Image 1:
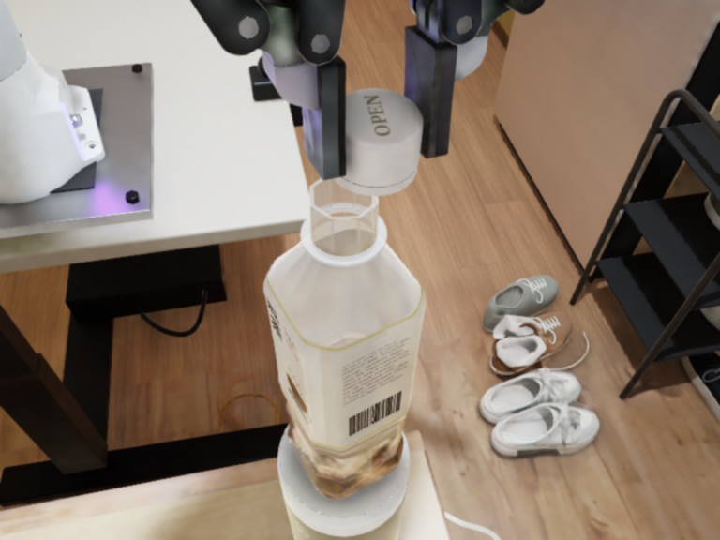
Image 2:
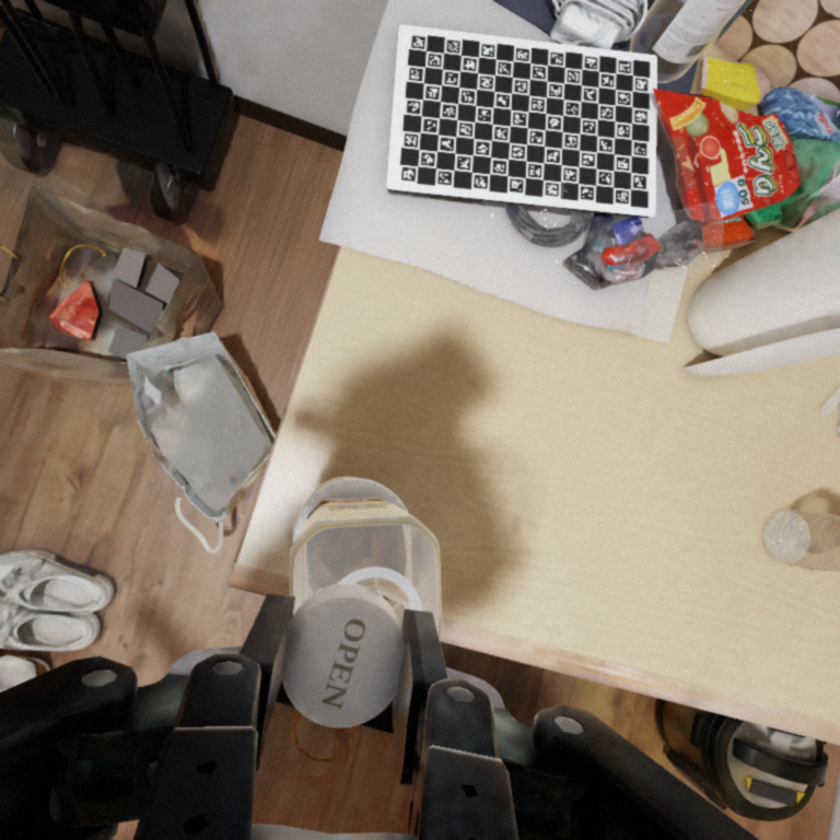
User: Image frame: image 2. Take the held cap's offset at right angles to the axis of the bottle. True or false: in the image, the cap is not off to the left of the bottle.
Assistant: False

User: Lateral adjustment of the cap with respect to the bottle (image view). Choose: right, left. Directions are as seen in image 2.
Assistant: Right

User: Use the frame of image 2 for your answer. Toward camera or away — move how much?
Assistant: 3.4 mm away from the camera.

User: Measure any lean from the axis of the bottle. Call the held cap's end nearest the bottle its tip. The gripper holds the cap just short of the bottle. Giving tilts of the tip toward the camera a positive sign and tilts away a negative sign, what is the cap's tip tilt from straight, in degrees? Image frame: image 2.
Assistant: -4°
